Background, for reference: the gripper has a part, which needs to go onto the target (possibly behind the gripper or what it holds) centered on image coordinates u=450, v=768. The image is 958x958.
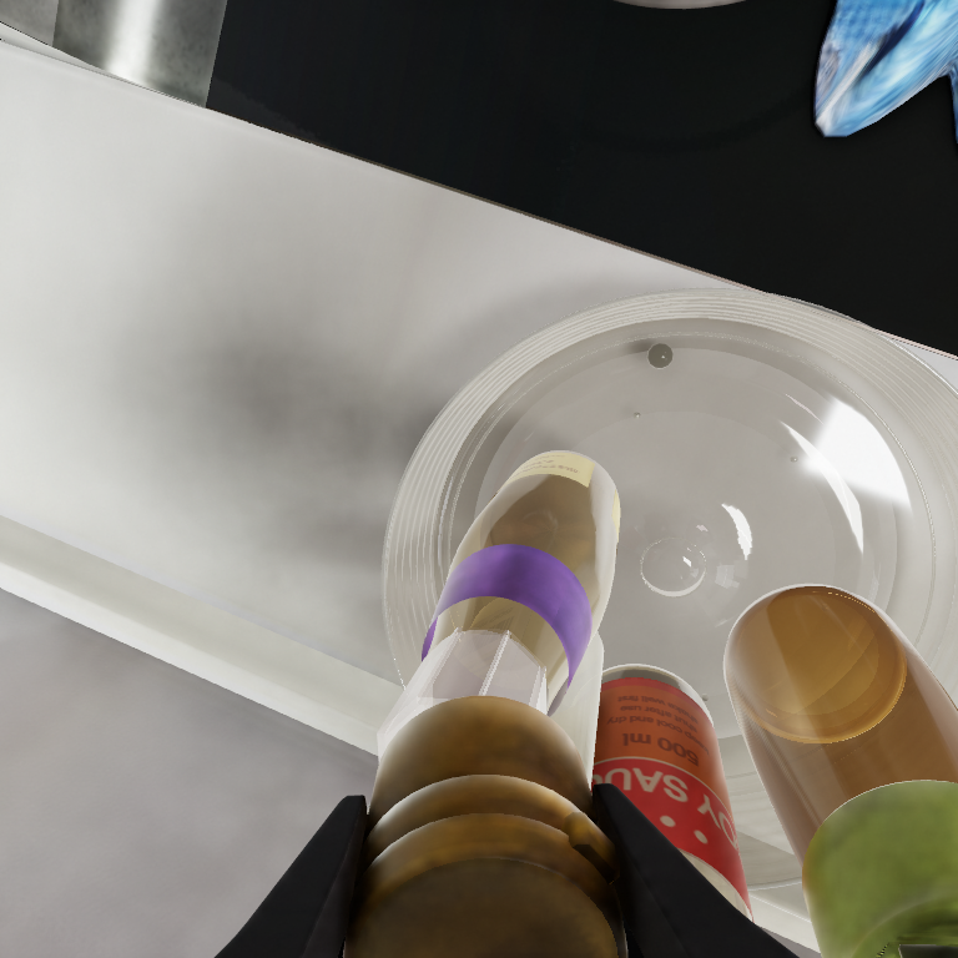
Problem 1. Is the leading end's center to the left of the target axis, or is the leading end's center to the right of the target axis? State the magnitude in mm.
Right, 6 mm
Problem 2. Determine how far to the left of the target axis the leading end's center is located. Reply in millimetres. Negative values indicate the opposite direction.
-6
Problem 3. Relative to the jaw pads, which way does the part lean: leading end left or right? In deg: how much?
Right, 1.2 deg
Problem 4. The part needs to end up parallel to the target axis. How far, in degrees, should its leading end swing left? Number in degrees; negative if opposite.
-12.7
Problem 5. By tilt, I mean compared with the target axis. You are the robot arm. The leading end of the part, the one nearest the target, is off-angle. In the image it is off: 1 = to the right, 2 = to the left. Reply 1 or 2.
2
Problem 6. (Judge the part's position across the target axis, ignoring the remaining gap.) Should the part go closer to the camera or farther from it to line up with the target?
Farther
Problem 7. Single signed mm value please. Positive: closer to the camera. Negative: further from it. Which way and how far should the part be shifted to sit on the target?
-5
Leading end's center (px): [480, 787]
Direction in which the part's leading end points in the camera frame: [-0.02, -0.22, 0.98]
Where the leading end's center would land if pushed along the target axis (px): [490, 760]
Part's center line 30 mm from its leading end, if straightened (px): [428, 942]
